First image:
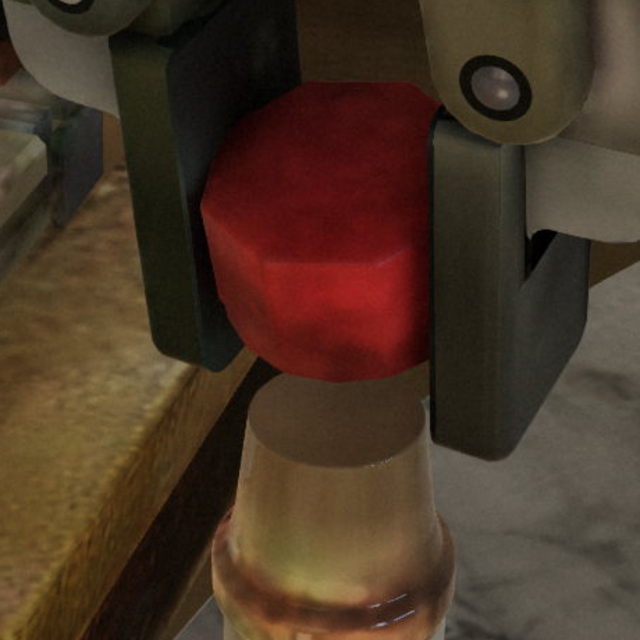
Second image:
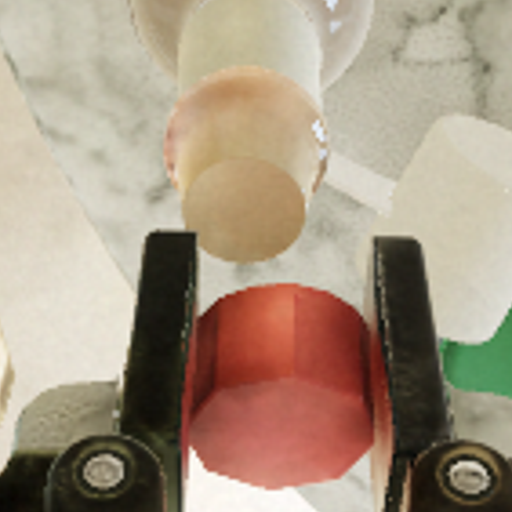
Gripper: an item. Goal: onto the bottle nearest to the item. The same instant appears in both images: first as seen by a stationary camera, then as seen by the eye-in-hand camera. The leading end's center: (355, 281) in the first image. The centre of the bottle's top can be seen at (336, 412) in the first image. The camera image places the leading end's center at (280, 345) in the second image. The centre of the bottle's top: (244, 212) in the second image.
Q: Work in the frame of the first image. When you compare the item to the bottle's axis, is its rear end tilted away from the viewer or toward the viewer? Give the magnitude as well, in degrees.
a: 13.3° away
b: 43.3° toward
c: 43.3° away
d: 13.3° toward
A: d
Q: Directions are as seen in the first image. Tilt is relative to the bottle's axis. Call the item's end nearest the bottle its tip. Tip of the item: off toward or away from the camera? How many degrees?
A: Away, 13.3°
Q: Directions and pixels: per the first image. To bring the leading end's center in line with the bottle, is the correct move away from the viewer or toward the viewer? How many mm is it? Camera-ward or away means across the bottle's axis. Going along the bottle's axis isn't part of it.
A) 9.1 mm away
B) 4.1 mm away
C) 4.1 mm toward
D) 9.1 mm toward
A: A
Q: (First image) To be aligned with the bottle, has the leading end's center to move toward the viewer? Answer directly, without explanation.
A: No
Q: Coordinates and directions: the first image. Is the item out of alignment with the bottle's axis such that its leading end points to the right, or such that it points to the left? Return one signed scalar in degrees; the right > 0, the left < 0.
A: 6.3
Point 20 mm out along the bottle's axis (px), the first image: (339, 246)
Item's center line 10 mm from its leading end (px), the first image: (345, 203)
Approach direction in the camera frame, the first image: [0.00, 0.87, 0.50]
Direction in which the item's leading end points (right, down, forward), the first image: [0.12, 0.72, 0.68]
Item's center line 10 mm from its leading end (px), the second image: (280, 406)
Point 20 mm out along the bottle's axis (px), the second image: (241, 288)
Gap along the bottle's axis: 21.9 mm
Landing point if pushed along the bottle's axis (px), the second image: (280, 257)
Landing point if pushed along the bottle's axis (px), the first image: (351, 469)
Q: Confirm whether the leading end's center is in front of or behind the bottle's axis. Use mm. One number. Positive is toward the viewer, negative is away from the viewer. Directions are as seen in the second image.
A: -7.6
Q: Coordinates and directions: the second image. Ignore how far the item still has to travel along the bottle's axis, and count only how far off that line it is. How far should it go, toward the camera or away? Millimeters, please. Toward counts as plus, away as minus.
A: +7.6 mm
